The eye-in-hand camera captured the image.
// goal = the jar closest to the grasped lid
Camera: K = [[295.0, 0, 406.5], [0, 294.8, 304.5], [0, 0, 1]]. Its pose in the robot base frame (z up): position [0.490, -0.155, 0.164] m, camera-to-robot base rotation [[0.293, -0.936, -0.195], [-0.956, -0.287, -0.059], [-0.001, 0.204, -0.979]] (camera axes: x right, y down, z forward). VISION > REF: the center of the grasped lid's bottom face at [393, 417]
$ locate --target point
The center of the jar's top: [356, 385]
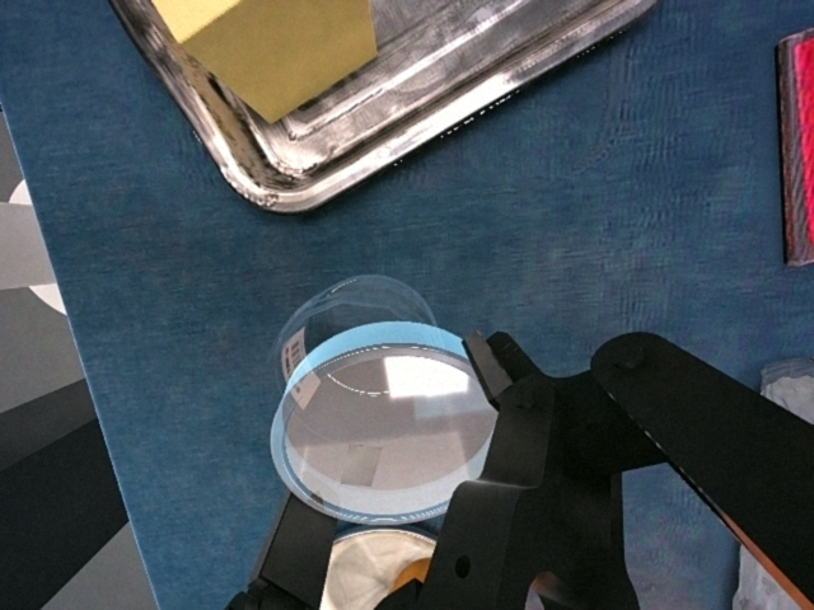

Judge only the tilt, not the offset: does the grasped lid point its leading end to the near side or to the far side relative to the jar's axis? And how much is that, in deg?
near side, 10 degrees
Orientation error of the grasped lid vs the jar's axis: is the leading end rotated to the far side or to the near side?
near side
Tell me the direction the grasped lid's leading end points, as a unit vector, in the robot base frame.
[0.16, 0.14, -0.98]
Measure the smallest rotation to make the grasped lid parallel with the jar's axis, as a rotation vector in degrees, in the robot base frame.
[-8, 9, 0]
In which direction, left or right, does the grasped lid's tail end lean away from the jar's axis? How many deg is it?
right, 7 degrees
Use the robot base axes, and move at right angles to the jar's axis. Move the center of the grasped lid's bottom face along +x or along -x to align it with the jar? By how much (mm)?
+x, 0.7 mm
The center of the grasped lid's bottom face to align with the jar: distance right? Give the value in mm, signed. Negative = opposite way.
-17.7
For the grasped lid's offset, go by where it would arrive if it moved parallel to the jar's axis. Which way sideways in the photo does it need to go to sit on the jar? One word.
left
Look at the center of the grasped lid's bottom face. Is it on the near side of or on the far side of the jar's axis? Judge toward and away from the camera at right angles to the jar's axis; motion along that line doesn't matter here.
far side
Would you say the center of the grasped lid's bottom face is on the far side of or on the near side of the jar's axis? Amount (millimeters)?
far side, 2.2 mm
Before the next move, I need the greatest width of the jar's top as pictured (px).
174 px
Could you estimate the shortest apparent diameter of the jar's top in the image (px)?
158 px
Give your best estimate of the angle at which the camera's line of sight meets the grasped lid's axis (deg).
44 degrees
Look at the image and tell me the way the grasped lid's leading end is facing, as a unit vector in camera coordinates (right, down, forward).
[-0.08, -0.39, 0.92]
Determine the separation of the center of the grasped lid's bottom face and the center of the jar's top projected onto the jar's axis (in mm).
14.7 mm
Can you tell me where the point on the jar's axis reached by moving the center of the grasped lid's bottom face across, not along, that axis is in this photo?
[350, 403]
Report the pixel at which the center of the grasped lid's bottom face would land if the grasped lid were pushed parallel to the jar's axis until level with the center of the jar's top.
[395, 398]
